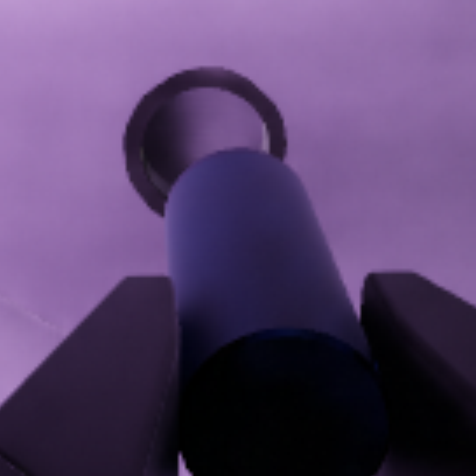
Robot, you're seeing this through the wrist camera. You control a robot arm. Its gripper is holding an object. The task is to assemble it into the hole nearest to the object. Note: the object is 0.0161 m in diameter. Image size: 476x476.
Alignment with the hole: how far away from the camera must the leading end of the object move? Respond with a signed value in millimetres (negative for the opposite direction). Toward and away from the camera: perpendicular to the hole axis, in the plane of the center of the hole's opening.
1.6
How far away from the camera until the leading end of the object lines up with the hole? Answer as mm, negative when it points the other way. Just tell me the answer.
1.6
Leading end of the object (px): [237, 217]
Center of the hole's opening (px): [205, 150]
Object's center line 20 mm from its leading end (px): [252, 284]
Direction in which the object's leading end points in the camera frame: [0.02, -0.30, 0.95]
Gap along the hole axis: 33.1 mm
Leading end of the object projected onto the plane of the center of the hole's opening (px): [217, 135]
